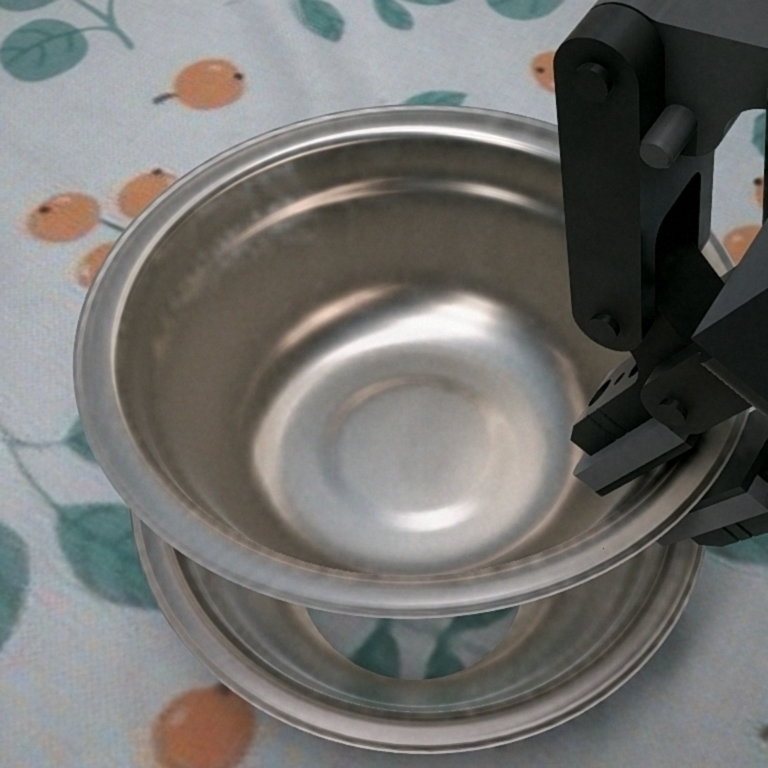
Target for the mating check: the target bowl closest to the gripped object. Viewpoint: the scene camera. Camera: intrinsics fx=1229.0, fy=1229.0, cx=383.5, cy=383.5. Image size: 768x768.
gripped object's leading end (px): (416, 449)
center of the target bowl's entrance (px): (419, 467)
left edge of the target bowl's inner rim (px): (163, 453)
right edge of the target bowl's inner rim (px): (678, 481)
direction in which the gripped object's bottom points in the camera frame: [0.04, 0.63, 0.78]
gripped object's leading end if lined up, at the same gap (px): (420, 449)
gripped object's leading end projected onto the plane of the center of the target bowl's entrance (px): (415, 467)

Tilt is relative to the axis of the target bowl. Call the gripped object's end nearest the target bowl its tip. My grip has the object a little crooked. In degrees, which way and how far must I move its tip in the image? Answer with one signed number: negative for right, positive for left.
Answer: 2.9°

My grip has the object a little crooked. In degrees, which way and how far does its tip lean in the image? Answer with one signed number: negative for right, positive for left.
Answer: -2.9°

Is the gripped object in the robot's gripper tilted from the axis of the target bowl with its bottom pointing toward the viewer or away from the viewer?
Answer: toward

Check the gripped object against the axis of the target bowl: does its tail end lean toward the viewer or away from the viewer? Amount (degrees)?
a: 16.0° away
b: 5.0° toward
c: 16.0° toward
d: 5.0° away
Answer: d
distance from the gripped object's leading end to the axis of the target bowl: 1 mm
